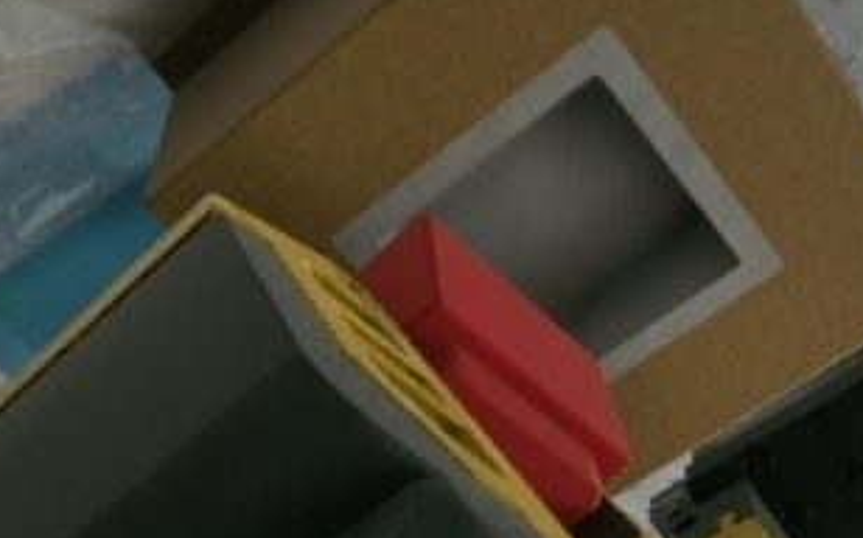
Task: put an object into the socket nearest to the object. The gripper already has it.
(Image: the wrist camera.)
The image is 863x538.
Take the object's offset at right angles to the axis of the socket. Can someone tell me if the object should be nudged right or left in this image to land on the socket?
It should be nudged right.

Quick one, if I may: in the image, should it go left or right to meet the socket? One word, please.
right

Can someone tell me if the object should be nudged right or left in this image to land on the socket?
It should be nudged right.

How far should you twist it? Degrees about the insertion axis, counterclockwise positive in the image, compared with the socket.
-5

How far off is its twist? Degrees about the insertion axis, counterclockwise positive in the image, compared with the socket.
+5

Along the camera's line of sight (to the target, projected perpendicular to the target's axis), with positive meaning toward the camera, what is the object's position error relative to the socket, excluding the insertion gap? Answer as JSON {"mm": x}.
{"mm": -2.2}
